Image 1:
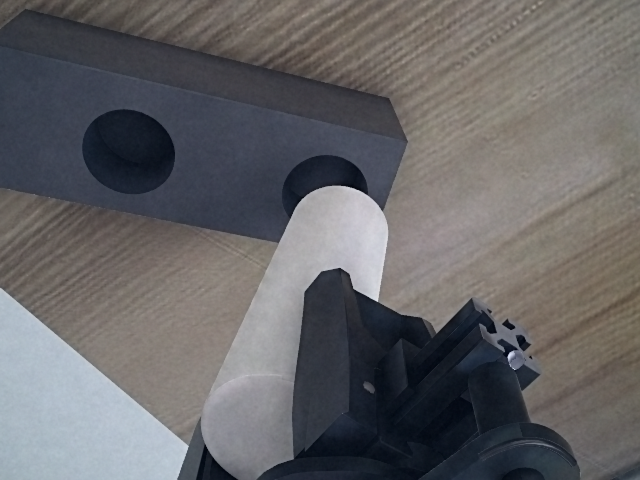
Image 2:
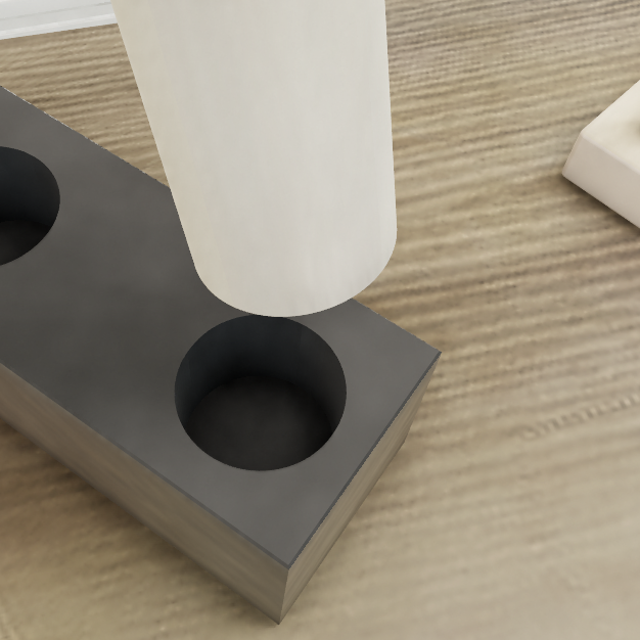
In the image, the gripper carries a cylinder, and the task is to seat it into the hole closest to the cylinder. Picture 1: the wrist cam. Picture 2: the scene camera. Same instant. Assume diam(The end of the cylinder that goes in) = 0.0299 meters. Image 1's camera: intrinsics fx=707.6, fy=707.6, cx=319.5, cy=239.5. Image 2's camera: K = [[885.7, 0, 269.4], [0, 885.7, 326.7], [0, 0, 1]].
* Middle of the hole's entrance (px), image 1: (324, 195)
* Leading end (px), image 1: (339, 230)
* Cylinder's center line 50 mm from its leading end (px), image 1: (310, 323)
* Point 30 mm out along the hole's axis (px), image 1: (331, 239)
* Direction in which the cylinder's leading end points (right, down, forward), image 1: [0.16, -0.45, 0.88]
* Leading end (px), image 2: (293, 236)
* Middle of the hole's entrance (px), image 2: (260, 388)
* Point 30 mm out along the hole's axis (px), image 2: (264, 300)
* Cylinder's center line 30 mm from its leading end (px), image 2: (258, 61)
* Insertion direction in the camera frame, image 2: [-0.03, 0.50, 0.87]
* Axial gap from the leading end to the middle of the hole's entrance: 37 mm
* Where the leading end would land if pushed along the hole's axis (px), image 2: (282, 357)
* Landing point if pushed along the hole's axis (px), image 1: (329, 176)

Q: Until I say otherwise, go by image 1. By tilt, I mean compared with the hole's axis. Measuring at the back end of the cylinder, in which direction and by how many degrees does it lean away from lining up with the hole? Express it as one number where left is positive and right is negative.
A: +12°

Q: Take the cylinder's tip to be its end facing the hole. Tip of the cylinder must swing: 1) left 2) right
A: 1

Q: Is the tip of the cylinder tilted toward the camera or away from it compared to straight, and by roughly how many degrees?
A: Away from the camera, 6°

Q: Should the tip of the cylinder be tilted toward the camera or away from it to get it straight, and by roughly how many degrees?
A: Toward the camera, 6°

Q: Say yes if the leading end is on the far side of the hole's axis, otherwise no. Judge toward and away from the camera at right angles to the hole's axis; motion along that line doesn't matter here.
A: No

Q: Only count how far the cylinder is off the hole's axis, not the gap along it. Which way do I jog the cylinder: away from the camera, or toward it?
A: away

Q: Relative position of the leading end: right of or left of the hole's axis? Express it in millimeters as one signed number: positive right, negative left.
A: 3

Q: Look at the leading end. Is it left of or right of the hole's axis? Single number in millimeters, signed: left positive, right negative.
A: -3

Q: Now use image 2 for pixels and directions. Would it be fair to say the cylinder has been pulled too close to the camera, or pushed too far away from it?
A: pushed
